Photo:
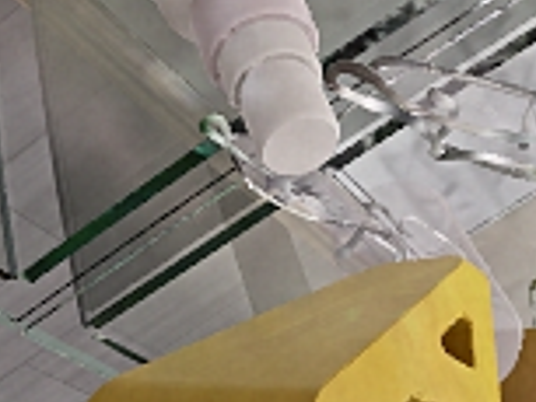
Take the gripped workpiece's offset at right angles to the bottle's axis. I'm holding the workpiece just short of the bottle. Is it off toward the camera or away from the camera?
It's off toward the camera.
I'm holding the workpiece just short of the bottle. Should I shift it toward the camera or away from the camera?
I should shift it away from the camera.
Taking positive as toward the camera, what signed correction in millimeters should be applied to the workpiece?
-3 mm
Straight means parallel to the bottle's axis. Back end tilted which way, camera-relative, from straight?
Toward the camera.
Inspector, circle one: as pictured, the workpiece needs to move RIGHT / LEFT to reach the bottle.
Left
